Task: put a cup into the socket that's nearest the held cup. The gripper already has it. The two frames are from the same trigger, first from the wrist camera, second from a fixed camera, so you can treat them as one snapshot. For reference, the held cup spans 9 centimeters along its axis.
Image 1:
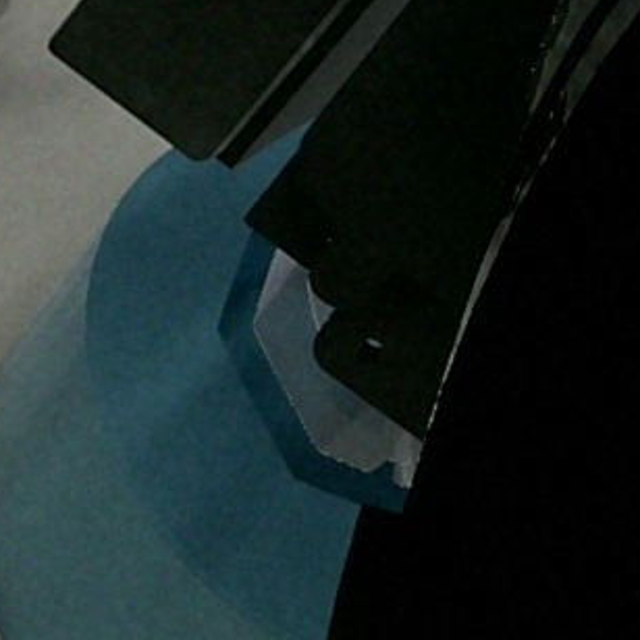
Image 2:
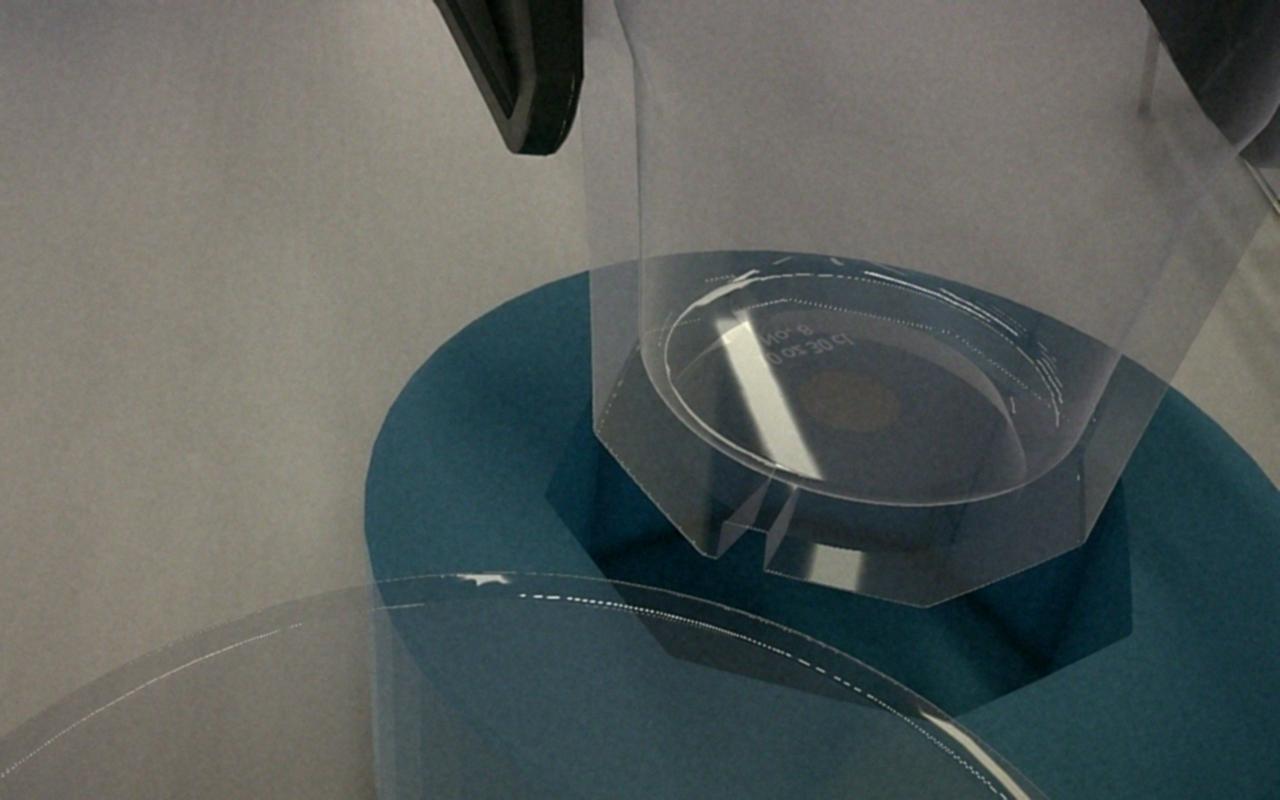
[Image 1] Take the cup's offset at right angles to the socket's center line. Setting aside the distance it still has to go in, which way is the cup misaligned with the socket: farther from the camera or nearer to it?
Nearer

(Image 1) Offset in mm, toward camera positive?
4.1 mm
